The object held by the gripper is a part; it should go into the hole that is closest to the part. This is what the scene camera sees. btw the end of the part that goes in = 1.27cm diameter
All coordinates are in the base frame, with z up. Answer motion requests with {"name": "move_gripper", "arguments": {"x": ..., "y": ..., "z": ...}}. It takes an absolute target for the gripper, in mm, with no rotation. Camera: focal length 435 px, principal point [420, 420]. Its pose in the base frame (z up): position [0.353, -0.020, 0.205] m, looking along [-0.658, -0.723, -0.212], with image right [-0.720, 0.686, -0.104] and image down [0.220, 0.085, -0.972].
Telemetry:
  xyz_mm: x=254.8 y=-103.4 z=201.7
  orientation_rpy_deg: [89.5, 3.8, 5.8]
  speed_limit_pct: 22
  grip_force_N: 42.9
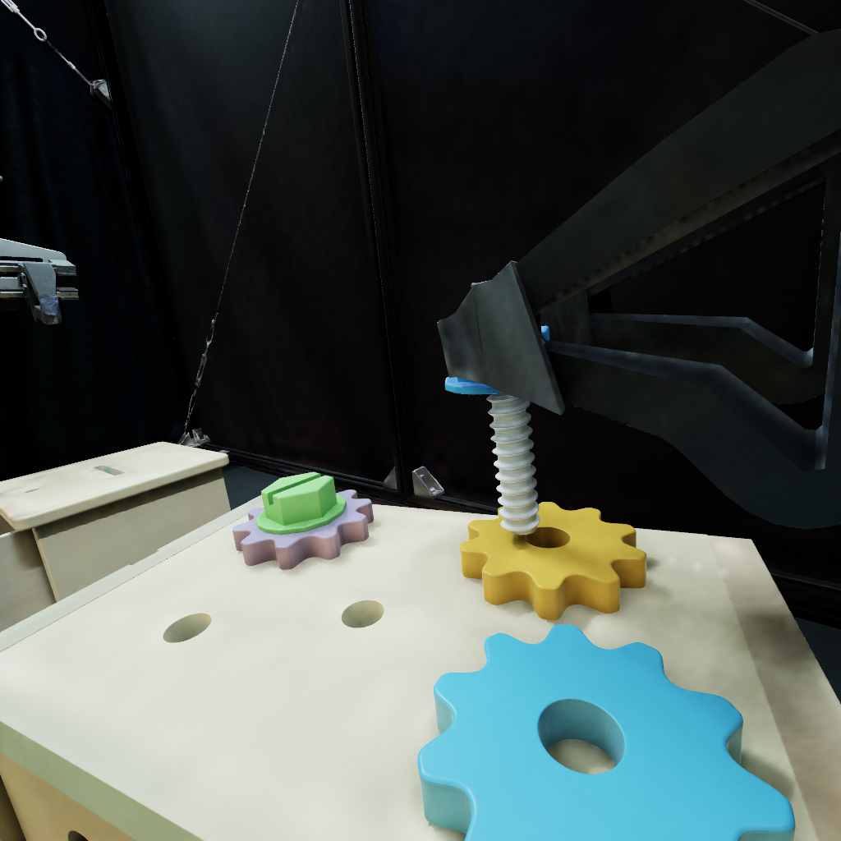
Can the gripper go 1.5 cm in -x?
{"name": "move_gripper", "arguments": {"x": 239.8, "y": -103.4, "z": 201.7}}
